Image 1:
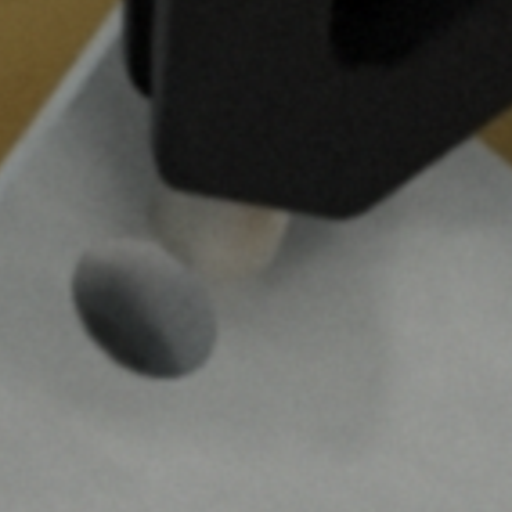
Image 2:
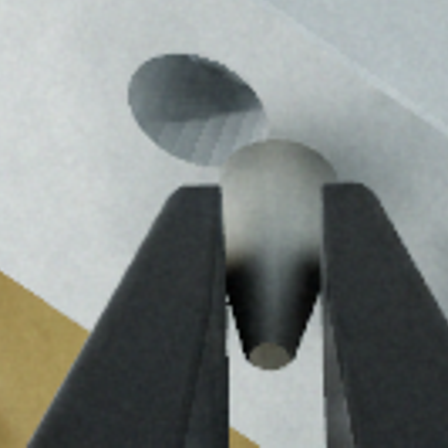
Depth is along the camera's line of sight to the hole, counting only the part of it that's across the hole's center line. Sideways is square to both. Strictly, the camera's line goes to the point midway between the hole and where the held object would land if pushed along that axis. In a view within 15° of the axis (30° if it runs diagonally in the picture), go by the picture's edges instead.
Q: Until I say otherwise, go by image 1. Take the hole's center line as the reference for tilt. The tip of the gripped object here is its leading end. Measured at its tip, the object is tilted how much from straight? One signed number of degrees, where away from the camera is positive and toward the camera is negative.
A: -9°

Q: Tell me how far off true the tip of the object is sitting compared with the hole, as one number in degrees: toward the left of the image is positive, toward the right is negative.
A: -12°

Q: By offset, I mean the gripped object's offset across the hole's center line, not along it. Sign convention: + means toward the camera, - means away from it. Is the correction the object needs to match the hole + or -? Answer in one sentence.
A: The correction is +.
